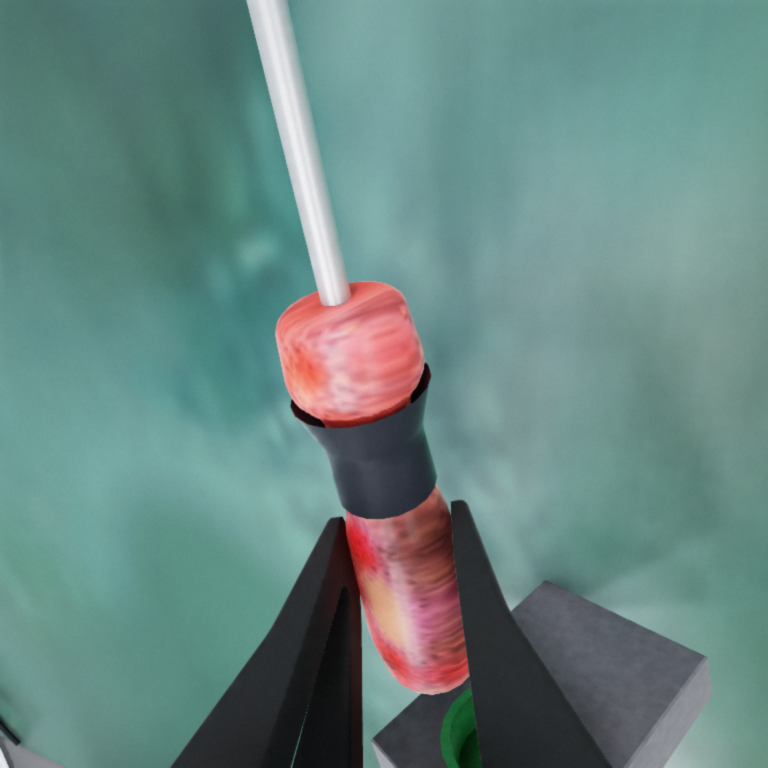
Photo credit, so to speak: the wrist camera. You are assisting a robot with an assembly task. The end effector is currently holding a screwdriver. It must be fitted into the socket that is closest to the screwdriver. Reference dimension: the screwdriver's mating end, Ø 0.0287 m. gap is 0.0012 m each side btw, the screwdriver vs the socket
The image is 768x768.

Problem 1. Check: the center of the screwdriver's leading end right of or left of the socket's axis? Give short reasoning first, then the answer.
Leading end at (433, 650), socket at (502, 732)
Gap along the axis ≈ 33.1 mm
Pushed straight in, it lands at (459, 737)
Its miss has a component of 42.1 px left
Scale that way ≈ 3.4 px/mm
Offset = 42.1 / 3.4 = 12.4 mm
Answer: left

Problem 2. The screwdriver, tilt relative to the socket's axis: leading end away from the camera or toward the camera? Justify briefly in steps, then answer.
If it were straight, the screwdriver would be seen about 46° from end-on
It's seen about 34° from end-on
Its back end leans 46 - 34 = 12° toward the camera, so its leading end points away from the camera
Answer: away

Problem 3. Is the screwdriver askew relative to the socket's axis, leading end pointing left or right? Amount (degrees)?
1° left

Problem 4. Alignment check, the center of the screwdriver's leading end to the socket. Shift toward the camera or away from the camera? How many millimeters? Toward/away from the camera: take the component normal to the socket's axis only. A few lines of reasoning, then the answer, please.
Leading end at (433, 650), socket at (502, 732)
Gap along the axis ≈ 33.1 mm
Pushed straight in, it lands at (459, 737)
Its miss has a component of 7.4 px away from the camera
Scale that way ≈ 3.23 px/mm
Offset = 7.4 / 3.23 = 2.3 mm
Answer: 2.3 mm toward
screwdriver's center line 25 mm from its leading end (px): (417, 592)
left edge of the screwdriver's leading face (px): (389, 663)
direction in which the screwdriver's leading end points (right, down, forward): [0.21, 0.85, 0.49]
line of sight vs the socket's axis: 38°
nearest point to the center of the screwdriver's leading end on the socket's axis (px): (478, 644)
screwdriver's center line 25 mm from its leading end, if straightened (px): (411, 577)
